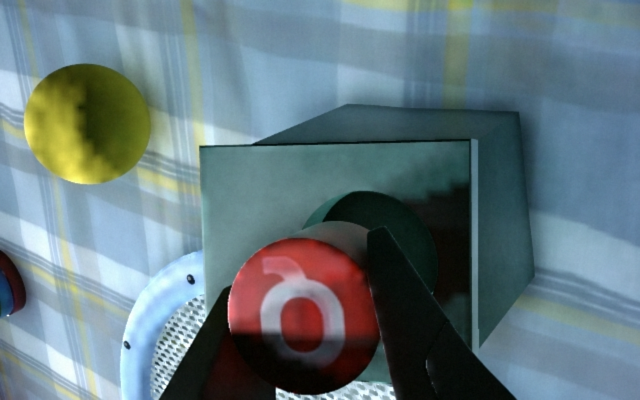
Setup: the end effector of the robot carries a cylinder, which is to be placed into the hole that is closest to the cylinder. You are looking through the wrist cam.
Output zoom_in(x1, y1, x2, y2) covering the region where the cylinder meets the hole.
zoom_in(160, 80, 480, 400)
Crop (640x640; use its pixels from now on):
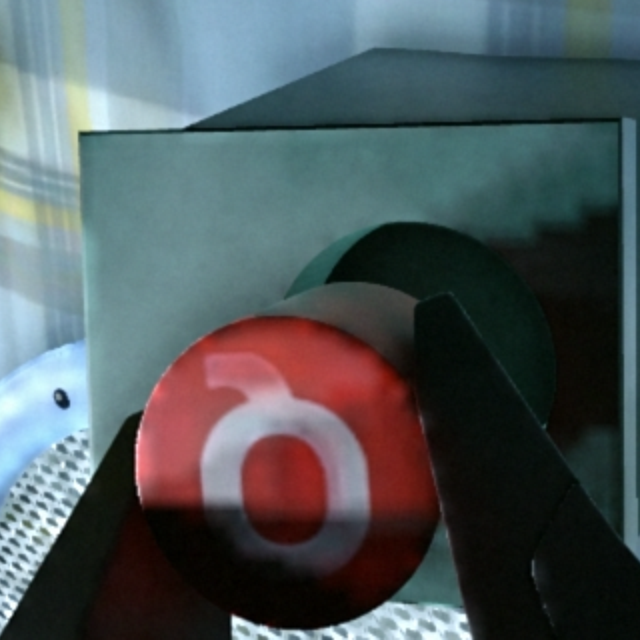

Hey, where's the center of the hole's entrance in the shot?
[408, 367]

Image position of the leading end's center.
[357, 411]

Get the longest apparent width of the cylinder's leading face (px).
264 px

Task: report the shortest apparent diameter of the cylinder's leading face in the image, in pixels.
247 px

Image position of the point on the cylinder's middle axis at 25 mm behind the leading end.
[294, 466]

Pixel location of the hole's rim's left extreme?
[270, 360]

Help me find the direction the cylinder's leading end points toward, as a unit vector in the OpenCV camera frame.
[0.27, -0.08, 0.96]

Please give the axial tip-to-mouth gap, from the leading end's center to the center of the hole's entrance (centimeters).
0.1 cm

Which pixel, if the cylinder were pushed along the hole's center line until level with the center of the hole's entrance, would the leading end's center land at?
[359, 410]

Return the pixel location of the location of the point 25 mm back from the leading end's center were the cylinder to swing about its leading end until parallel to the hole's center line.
[292, 465]

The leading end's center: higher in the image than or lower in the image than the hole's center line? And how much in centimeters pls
Lower, 0.5 cm

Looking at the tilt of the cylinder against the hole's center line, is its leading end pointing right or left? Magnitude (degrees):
0°
